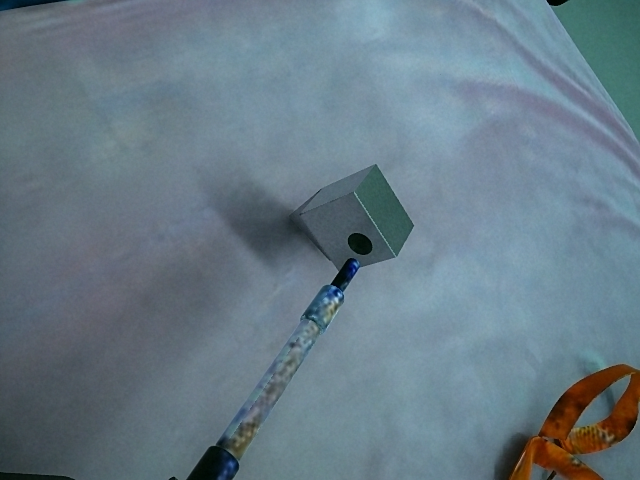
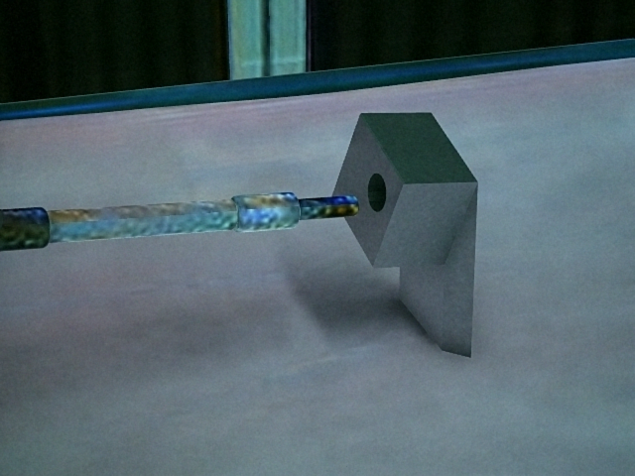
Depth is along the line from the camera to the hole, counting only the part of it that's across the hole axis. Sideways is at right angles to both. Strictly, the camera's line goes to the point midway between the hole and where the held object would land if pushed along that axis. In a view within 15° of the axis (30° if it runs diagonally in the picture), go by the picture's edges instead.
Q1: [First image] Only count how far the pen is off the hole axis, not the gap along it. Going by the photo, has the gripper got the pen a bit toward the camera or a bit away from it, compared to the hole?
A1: A bit away from the camera, 3.2 mm.

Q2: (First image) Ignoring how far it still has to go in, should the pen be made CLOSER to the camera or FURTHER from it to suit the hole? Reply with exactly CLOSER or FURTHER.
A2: CLOSER

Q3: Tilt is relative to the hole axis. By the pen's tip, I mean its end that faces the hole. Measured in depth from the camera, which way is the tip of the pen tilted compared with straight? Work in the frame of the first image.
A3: Toward the camera

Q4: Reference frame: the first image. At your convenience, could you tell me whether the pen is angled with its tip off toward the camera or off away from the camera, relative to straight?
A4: Toward

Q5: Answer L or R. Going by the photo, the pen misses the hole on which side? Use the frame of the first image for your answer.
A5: R

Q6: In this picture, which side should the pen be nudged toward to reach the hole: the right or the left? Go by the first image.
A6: It should be nudged toward the left.
